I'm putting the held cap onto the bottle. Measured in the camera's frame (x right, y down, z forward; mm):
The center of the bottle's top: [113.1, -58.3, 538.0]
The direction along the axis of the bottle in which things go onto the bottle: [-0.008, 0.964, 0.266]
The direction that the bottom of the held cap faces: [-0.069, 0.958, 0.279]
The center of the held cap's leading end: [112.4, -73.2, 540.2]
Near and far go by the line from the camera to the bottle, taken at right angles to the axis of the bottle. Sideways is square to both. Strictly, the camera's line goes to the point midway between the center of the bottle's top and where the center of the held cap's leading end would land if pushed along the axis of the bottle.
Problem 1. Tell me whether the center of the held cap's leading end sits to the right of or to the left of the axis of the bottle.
Left

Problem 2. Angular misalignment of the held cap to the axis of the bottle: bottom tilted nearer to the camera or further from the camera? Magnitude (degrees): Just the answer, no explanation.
0 degrees

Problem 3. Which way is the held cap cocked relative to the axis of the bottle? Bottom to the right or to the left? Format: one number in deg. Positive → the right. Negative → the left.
-4

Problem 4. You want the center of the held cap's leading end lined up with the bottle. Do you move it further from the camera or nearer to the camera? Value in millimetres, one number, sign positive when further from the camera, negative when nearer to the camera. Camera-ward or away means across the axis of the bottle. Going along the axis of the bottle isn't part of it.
-6
